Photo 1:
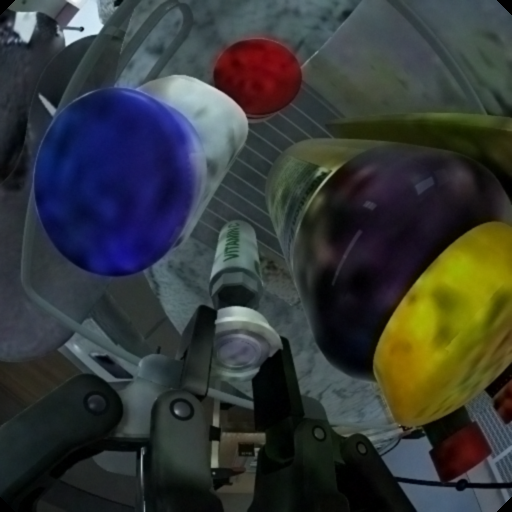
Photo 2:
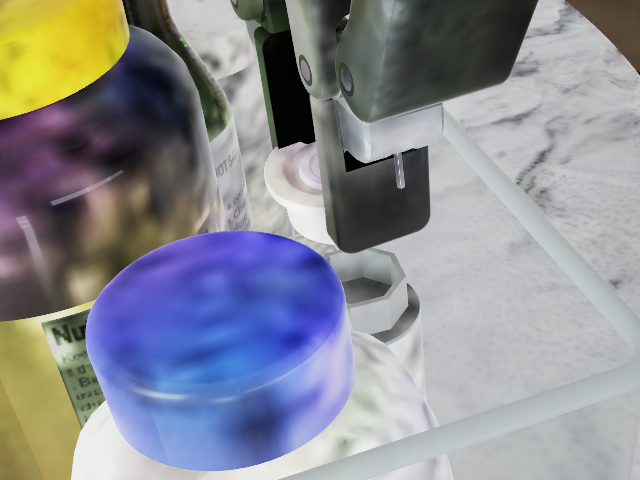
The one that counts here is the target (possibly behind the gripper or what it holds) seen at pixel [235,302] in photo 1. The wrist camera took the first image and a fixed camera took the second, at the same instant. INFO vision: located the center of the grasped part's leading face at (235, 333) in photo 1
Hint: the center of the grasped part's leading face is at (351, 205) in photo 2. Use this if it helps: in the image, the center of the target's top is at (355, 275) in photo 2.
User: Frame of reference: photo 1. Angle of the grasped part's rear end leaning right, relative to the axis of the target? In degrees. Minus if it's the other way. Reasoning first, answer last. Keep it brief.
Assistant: Leading end at (235, 333)
10 mm back along its center line: (236, 350)
If it were straight, that would be at (235, 351)
The difference has a component of 0.9 px right
At about 2.6 px/mm, that's 0.9 / 2.6 = 0.3 mm
Its rear end leans asin(0.3 / 10) = 2° that way, so its leading end points left
Final answer: 2
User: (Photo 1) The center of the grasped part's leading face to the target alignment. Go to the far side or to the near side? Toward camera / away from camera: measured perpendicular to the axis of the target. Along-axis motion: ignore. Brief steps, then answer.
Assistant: Photo 1: leading end at (235, 333), target at (235, 302)
Photo 2: leading end at (351, 205), target at (355, 275)
Let g be the gap along the axis, d the offset away from photo 1's camera, and s the offset to the right in photo 1
s ≈ 0.3 mm
In photo 1 it looks 13.0 mm out along the axis: 0.62 g + 0.79 d = 13.0
In photo 2 it looks 0.8 mm across the axis (right is positive): 0.67 d - 0.75 s = 0.8
Solving: g = 19.0 mm, d = 1.5 mm
Final answer: Near side
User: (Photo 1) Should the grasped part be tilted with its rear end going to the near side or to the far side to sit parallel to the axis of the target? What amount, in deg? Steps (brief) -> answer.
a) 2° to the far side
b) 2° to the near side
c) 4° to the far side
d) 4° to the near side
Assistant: If it were straight, the grasped part would be seen about 45° from end-on
It's seen about 41° from end-on
Its rear end leans 45 - 41 = 4° to the near side, so its leading end points to the far side
Final answer: c
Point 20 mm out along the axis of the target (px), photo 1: (235, 331)
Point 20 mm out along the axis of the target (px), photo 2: (348, 206)
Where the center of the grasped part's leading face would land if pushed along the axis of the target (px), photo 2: (358, 271)
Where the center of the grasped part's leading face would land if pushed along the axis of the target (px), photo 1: (236, 304)
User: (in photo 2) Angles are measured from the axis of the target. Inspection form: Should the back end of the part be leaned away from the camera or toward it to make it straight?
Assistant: The back end should be leaned 2° away from the camera.
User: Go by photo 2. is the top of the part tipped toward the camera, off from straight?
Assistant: yes
